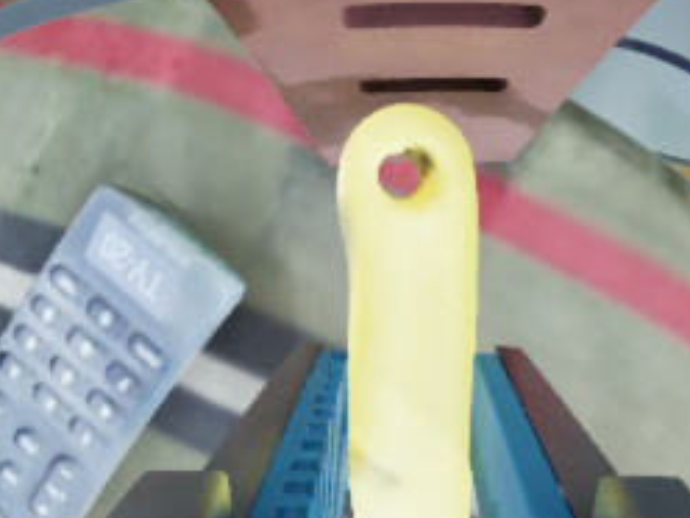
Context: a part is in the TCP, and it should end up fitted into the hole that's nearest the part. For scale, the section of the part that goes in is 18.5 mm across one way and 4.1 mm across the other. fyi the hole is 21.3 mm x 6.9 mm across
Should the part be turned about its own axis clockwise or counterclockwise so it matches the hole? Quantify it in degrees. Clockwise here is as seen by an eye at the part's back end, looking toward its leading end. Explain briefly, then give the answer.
Across its leading end, its midline runs from [373, 103] to [441, 108]
Matched to the hole, that would run from [371, 106] to [444, 105]
So it's rolled about 22° clockwise
Final answer: 22 degrees counterclockwise

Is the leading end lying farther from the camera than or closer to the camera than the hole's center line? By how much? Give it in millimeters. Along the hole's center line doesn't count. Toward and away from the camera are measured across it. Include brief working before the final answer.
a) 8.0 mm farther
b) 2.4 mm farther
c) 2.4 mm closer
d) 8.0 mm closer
Leading end at [408, 105], hole at [434, 84]
Gap along the axis ≈ 5.5 mm
Pushed straight in, it lands at [407, 68]
Its miss has a component of 17.3 px closer to the camera
Scale that way ≈ 2.15 px/mm
Offset = 17.3 / 2.15 = 8.0 mm
Final answer: d

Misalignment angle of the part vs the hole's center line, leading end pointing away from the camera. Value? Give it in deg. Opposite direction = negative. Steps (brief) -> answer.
If it were straight, the part would be seen about 74° from end-on
It's seen about 75° from end-on
Its back end leans 75 - 74 = 1° farther from the camera, so its leading end points closer to the camera
Final answer: -1

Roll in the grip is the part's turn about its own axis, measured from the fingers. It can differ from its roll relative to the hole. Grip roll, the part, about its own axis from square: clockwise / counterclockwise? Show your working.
Across its leading end, its midline runs from [373, 103] to [441, 108]
Square in the fingers, that would run from [371, 106] to [444, 105]
So it's rolled about 21° clockwise
Final answer: Clockwise

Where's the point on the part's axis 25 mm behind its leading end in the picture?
[411, 288]

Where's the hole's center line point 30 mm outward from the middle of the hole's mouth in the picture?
[440, 283]

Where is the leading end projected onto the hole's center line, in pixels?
[435, 119]
